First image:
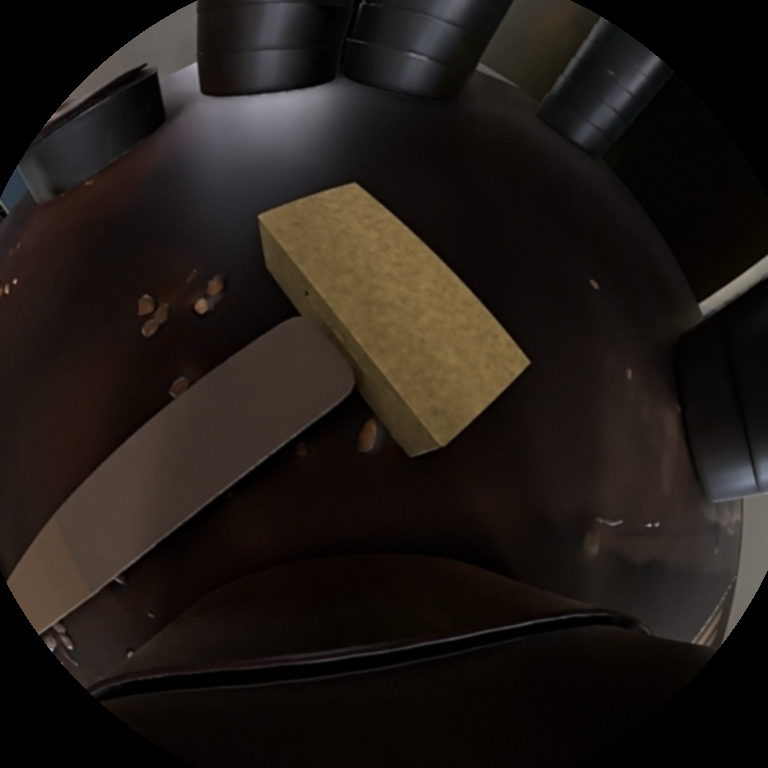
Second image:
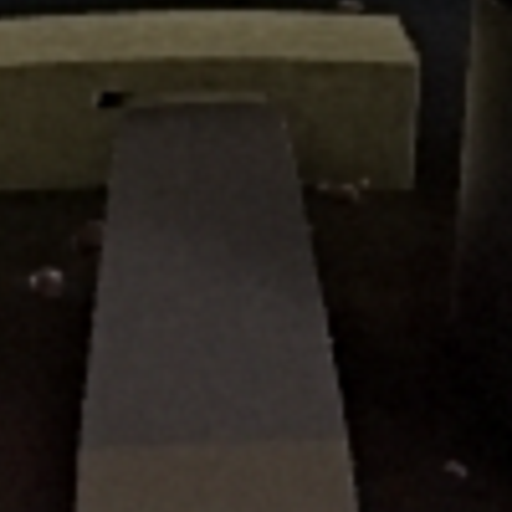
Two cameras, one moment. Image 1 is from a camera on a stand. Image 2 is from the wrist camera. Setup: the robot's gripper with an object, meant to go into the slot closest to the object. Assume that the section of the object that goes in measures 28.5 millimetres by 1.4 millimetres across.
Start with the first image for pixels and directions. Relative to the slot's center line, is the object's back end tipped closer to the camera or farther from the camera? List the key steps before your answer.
If it were straight, the object would be seen about 73° from end-on
It's seen about 76° from end-on
Its back end leans 76 - 73 = 3° farther from the camera, so its leading end points closer to the camera
So: farther

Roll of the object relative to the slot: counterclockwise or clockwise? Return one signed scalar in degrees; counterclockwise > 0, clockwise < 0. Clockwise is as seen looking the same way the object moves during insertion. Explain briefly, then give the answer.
Across its leading end, its midline runs from (310, 315) to (358, 374)
Matched to the slot, that would run from (310, 315) to (358, 375)
So it's rolled about 2° counterclockwise
So: 2

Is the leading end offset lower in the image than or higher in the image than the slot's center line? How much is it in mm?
3.2 mm lower

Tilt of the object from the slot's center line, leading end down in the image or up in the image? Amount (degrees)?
3° up

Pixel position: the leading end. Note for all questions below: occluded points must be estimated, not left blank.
(333, 343)

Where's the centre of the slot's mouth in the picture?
(334, 330)

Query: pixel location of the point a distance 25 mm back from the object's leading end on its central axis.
(256, 397)

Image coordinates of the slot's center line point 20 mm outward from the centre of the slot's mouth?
(271, 368)

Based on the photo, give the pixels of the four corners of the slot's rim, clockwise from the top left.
(305, 289), (368, 370), (366, 374), (305, 296)

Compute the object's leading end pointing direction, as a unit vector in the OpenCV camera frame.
[0.76, -0.57, 0.30]

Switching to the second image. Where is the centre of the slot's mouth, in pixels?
(181, 99)

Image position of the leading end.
(200, 105)

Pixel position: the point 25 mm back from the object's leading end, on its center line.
(202, 154)

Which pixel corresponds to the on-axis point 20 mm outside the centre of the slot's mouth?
(179, 130)

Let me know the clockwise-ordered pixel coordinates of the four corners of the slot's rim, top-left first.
(94, 93), (268, 90), (268, 107), (95, 109)

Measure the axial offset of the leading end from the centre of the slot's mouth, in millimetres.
2.4

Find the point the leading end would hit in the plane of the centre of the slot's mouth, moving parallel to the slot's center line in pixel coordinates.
(200, 101)

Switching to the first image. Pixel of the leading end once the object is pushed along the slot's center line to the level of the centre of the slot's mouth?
(340, 339)

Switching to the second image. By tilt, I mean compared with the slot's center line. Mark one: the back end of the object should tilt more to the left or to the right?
left

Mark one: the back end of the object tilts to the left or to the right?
right
